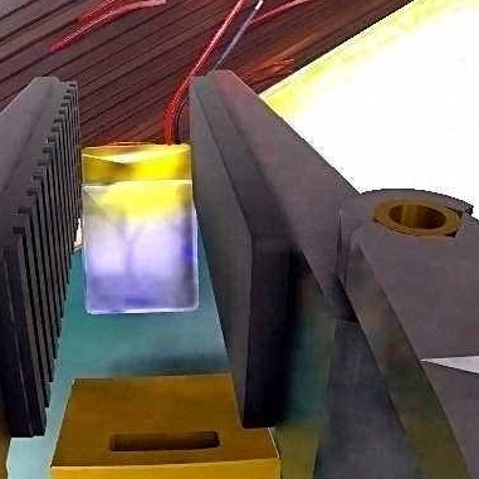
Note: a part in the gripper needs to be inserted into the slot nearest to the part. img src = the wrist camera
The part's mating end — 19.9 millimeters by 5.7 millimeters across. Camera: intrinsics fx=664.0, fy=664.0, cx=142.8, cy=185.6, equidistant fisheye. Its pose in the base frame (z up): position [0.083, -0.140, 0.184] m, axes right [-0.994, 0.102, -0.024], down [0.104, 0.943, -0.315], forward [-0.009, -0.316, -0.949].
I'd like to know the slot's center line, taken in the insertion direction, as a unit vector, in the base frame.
[0.06, 0.90, -0.43]
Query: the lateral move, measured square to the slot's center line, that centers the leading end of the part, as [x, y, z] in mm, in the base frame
[-3.2, -0.5, -1.6]
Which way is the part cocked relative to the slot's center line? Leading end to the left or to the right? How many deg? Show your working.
Leading end at [142, 309]
50 mm back along its center line: [130, 24]
If it were straight, that would be at [130, 24]
The difference has a component of 0.2 px to the right
At about 5.85 px/mm, that's 0.2 / 5.85 = 0.0 mm
Its tail end leans asin(0.0 / 50) = 0° that way
Final answer: 0 degrees
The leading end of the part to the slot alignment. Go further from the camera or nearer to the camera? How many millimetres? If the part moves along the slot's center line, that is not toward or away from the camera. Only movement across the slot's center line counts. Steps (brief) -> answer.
Leading end at [142, 309], slot at [164, 441]
Gap along the axis ≈ 28.1 mm
Pushed straight in, it lands at [147, 446]
Its miss has a component of 4.3 px nearer to the camera
Scale that way ≈ 2.47 px/mm
Offset = 4.3 / 2.47 = 1.7 mm
Final answer: further, 1.7 mm
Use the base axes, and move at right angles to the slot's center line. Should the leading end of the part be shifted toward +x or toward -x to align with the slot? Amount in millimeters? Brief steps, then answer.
Move to the right ≈ 3.1 mm, along [-1.00, 0.07, -0.01]
Move further from the camera ≈ 1.7 mm, along [-0.02, -0.43, -0.90]
x: 3.1 × -1.0 + 1.7 × -0.02 = -3.1 mm
Final answer: -x, 3.1 mm
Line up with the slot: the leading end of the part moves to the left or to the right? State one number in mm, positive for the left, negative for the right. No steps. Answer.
-3.1
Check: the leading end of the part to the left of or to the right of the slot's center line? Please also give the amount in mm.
left, 3.1 mm
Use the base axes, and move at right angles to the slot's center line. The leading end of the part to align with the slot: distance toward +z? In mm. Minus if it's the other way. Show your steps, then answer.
Move to the right ≈ 3.1 mm, along [-1.00, 0.07, -0.01]
Move further from the camera ≈ 1.7 mm, along [-0.02, -0.43, -0.90]
z: 3.1 × -0.01 + 1.7 × -0.9 = -1.6 mm
Final answer: -1.6
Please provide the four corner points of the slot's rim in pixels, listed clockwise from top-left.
[109, 434], [217, 430], [221, 447], [107, 452]
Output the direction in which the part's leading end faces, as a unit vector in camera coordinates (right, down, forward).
[0.04, 0.99, 0.11]
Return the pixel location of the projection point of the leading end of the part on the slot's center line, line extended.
[159, 305]
